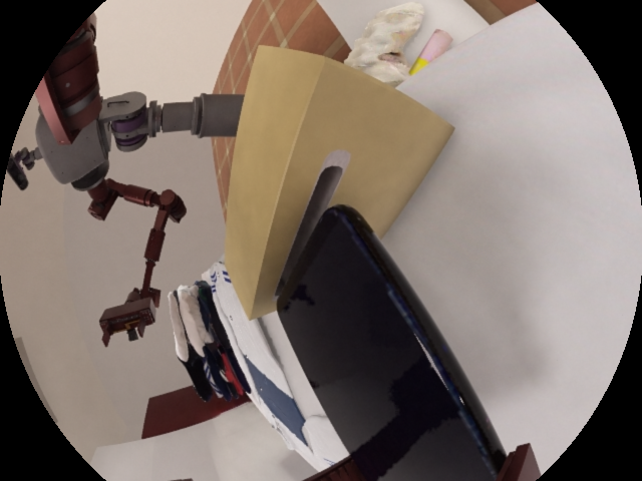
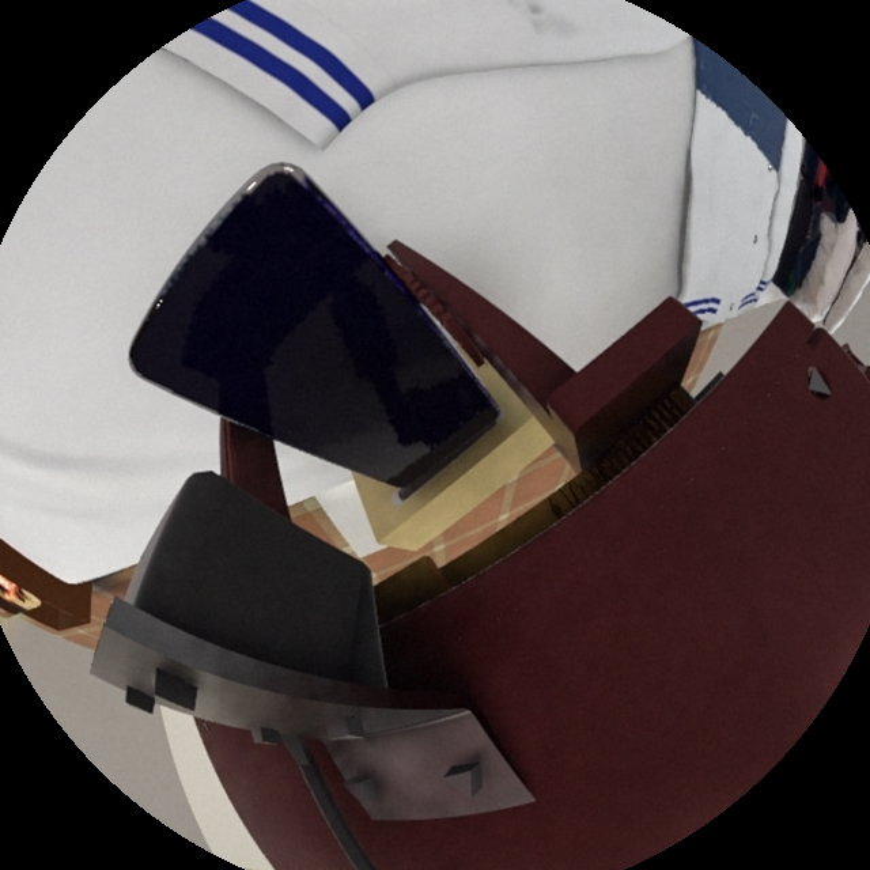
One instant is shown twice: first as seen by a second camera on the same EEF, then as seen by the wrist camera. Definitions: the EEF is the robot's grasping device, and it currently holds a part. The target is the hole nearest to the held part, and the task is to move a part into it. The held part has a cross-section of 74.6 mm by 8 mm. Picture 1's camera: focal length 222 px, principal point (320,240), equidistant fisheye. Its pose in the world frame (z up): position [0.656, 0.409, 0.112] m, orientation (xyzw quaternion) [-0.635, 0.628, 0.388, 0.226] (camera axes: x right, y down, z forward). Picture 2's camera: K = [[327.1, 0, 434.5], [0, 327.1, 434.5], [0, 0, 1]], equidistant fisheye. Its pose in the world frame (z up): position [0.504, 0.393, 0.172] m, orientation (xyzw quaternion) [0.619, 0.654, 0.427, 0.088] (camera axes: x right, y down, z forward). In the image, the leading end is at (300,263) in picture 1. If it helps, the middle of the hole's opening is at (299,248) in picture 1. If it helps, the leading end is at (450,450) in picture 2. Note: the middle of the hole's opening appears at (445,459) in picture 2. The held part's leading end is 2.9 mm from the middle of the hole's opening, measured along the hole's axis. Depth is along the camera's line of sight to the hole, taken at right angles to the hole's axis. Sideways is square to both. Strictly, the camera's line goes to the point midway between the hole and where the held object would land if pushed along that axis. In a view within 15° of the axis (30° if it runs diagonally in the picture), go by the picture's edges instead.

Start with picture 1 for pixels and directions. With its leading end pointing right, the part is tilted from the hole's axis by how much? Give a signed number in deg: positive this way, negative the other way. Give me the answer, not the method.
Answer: 6
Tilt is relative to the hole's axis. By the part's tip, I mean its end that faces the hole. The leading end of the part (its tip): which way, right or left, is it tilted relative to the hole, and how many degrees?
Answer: Right, 6°
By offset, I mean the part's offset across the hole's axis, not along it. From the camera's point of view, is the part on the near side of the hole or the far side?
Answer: The far side.
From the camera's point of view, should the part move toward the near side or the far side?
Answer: Toward the near side.
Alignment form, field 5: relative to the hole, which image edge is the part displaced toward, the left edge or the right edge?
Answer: Left edge
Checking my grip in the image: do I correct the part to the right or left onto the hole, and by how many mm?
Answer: Right, 3.2 mm
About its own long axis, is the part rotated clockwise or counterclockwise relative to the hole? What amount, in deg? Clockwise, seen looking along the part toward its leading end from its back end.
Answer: 2° clockwise
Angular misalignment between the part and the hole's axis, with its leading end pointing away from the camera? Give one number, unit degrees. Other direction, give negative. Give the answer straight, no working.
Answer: 2
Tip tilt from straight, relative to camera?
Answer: 2° away from the camera.
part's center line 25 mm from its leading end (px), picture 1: (327,317)
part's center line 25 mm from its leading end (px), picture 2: (429,436)
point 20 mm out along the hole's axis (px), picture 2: (426,447)
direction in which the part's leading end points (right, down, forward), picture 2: [0.46, 0.33, 0.83]
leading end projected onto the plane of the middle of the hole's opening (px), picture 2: (452,452)
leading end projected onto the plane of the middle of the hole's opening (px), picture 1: (296,258)
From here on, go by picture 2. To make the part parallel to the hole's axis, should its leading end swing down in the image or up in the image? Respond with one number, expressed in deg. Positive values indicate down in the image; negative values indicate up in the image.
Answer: 0
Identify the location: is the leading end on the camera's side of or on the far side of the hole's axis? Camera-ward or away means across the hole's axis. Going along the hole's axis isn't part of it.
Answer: camera's side
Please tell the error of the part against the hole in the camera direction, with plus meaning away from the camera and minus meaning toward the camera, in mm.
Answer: -1.8 mm
